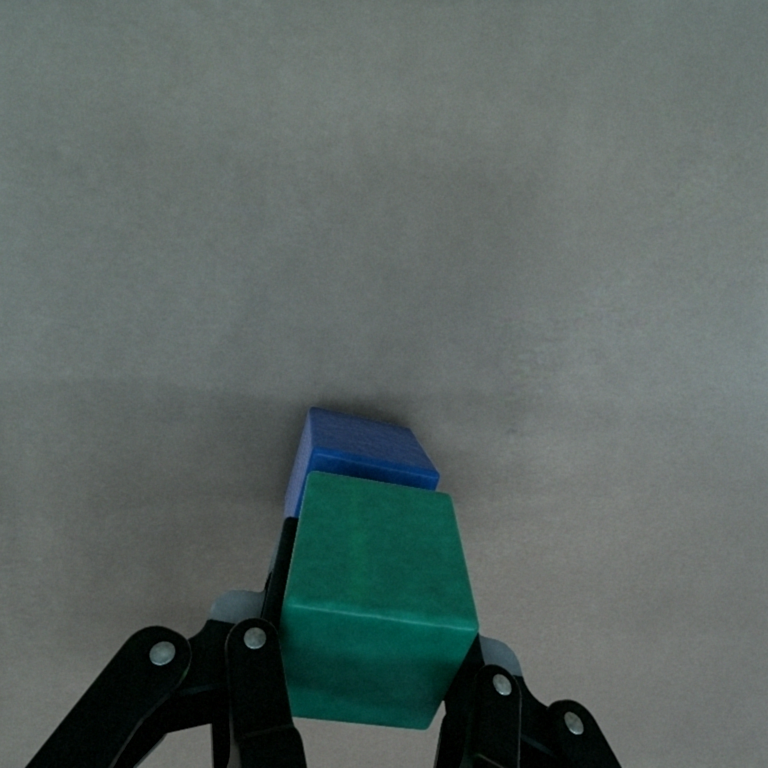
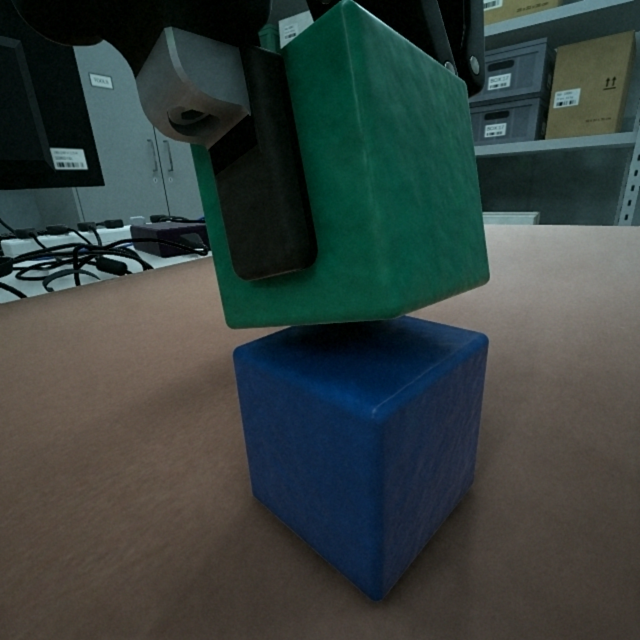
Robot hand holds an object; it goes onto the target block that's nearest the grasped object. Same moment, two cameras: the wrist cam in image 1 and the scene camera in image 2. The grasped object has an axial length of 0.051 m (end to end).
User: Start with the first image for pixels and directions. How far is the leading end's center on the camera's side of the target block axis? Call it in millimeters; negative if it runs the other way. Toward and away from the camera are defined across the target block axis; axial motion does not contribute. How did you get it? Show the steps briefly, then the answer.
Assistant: The first image: leading end at [366, 532], target block at [362, 520]
The second image: leading end at [360, 307], target block at [360, 339]
Let g be the gap along the axis, d the offset away from the first image's camera, and s the offset to the right in the first image
s ≈ 0.5 mm
In the first image it looks 4.6 mm out along the axis: 0.54 g + 0.84 d = 4.6
In the second image it looks 8.1 mm out along the axis: 0.92 g + 0.08 d - 0.38 s = 8.1
Solving: g = 9.0 mm, d = -0.3 mm
=> 0.3
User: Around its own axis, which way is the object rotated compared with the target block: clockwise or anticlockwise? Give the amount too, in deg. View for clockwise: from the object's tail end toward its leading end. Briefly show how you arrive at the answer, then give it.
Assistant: Across its leading end, its midline runs from [298, 521] to [432, 542]
Matched to the target block, that would run from [300, 517] to [430, 546]
So it's rolled about 5° anticlockwise
=> 5 degrees anticlockwise
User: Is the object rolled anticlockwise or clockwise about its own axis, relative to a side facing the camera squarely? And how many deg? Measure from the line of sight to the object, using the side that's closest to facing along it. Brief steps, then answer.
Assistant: Across its leading end, its midline runs from [298, 521] to [432, 542]
Square to the camera, that would run from [298, 532] to [434, 532]
So it's rolled about 12° clockwise
=> 12 degrees clockwise
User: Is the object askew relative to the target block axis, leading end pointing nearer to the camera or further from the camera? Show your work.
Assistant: Leading end at [366, 532]
50 mm back along its center line: [364, 673]
If it were straight, that would be at [394, 641]
The difference has a component of 27.5 px further from the camera
At about 3.01 px/mm, that's 27.5 / 3.01 = 9.1 mm
Its tail end leans asin(9.1 / 50) = 10° that way, so its leading end points nearer to the camera
=> nearer
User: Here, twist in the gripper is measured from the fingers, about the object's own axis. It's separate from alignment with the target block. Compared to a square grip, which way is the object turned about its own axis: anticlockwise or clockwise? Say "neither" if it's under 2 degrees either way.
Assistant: anticlockwise
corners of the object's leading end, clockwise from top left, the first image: [309, 467], [452, 491], [415, 587], [289, 569]
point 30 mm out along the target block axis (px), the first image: [374, 570]
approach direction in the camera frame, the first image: [-0.18, -0.26, 0.95]
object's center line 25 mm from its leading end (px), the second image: [344, 208]
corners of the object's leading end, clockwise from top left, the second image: [224, 331], [343, 301], [492, 284], [397, 320]
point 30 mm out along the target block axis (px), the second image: [358, 222]
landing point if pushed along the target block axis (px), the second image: [361, 340]
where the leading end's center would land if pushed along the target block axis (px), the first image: [363, 518]
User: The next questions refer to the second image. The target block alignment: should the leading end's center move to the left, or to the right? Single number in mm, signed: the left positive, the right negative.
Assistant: 0.2
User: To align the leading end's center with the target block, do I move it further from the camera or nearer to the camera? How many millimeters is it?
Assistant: 0.6 mm further
